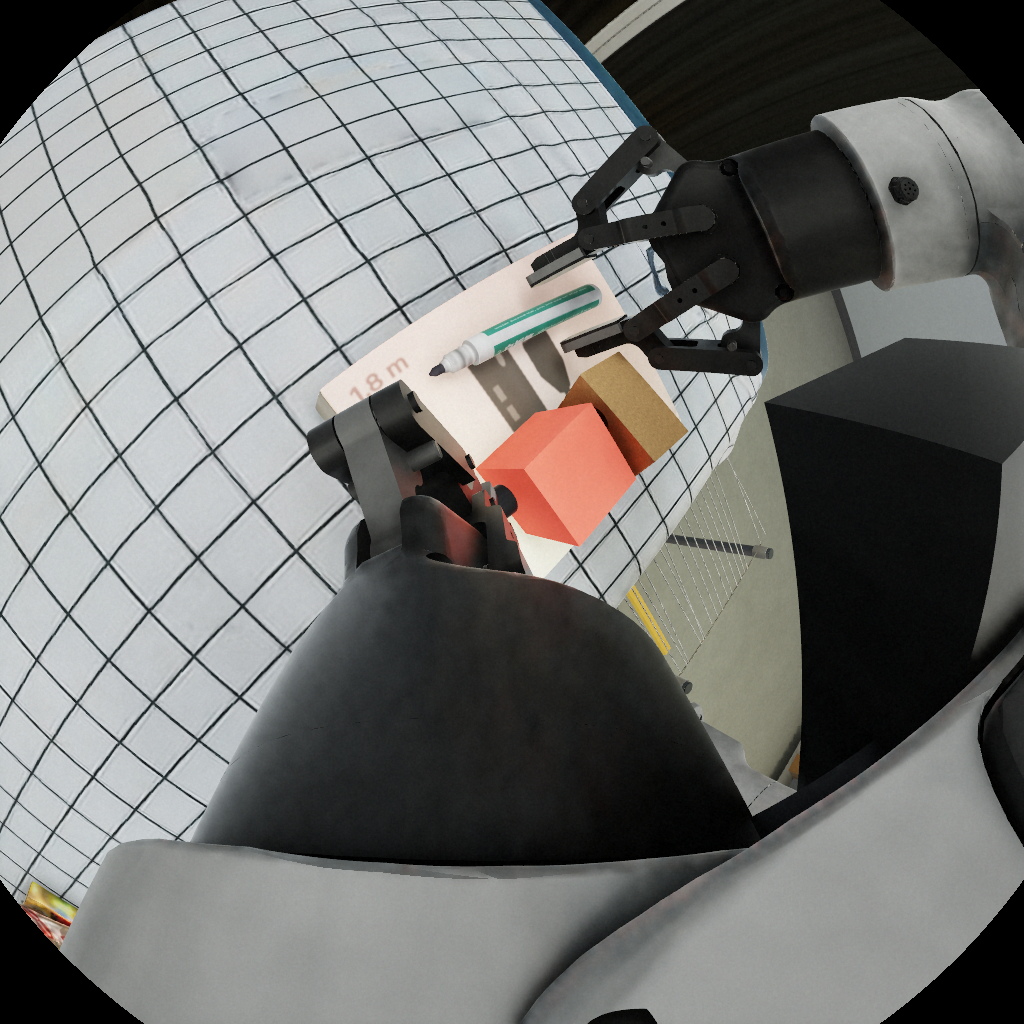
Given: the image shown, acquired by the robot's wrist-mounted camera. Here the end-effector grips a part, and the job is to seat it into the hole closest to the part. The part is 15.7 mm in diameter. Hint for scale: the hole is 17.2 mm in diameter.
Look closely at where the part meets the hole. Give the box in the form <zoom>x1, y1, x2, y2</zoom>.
<zoom>450, 350, 650, 550</zoom>
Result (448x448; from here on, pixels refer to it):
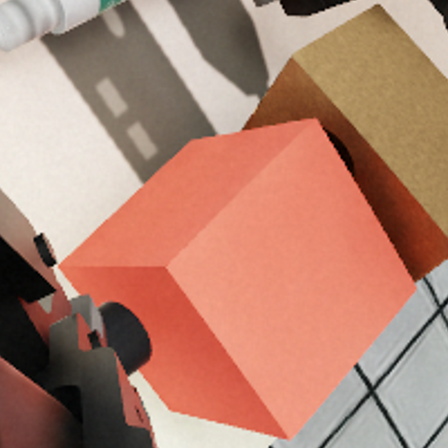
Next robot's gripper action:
Swing the part's tail end 8.8 degrees farther from the camera, pivoting on its leading end. Move the part 4.8 mm up in the image and 6.9 mm closer to the camera. Then slide it straight in.
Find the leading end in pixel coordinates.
(125, 332)
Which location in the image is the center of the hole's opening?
(326, 159)
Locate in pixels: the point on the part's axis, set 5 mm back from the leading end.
(108, 344)
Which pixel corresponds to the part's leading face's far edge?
(110, 343)
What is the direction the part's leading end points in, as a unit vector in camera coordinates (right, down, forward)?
[0.69, -0.52, 0.51]
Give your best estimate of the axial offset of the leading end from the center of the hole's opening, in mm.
64.2 mm
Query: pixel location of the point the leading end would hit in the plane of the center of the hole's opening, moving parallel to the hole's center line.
(324, 185)
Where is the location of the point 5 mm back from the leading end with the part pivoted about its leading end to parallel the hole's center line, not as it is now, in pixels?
(107, 346)
